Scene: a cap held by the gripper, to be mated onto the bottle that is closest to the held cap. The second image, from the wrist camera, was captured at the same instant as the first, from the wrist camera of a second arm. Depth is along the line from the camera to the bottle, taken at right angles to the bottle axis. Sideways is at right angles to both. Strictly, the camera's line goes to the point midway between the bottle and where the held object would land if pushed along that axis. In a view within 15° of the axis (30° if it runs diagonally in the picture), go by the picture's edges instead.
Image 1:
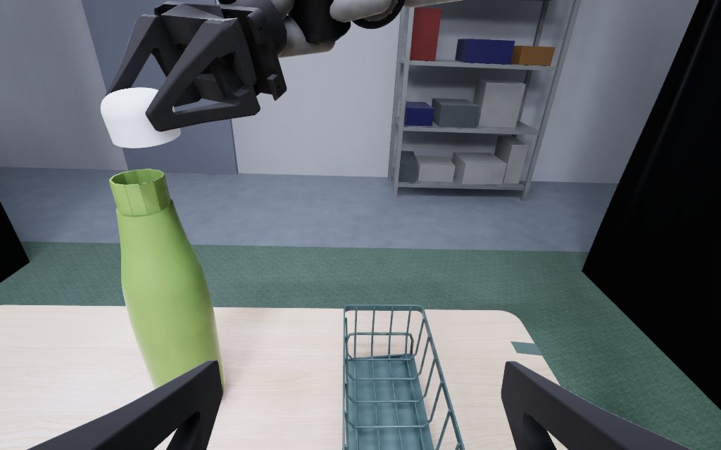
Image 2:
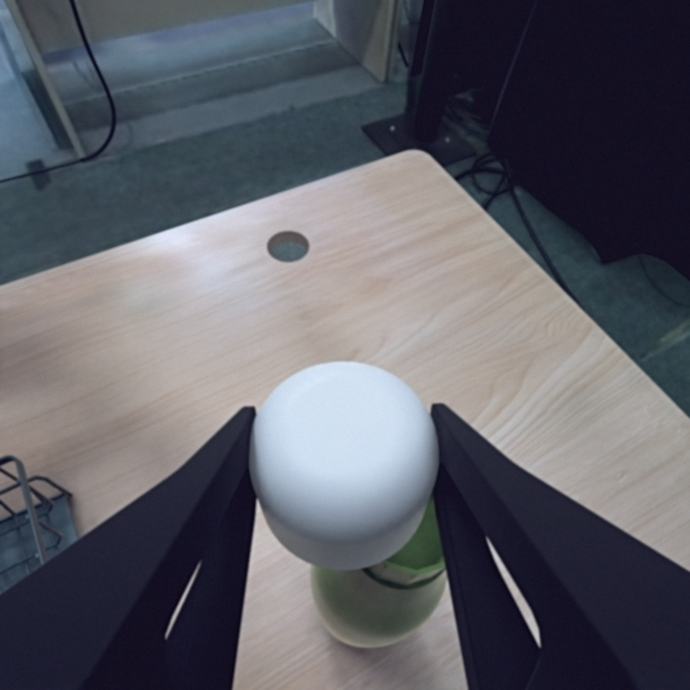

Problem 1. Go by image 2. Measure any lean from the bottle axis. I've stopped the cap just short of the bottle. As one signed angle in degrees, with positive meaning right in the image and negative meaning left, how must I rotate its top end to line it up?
2°
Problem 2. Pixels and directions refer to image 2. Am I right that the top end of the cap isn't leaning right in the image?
Yes
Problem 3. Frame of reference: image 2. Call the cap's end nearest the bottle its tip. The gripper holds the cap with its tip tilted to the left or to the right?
The tip is tilted to the right.
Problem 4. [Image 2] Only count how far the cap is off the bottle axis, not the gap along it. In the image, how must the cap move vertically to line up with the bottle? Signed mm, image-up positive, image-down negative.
+1 mm
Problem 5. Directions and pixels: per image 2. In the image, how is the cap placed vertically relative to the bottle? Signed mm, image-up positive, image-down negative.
-1 mm
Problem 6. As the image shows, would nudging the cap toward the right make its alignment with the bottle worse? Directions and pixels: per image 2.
No
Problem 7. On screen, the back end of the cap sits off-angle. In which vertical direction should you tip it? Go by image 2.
Down
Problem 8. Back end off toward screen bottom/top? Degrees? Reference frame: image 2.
Toward screen top, 7°
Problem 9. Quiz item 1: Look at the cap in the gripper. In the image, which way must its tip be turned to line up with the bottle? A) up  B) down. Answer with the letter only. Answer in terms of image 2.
A
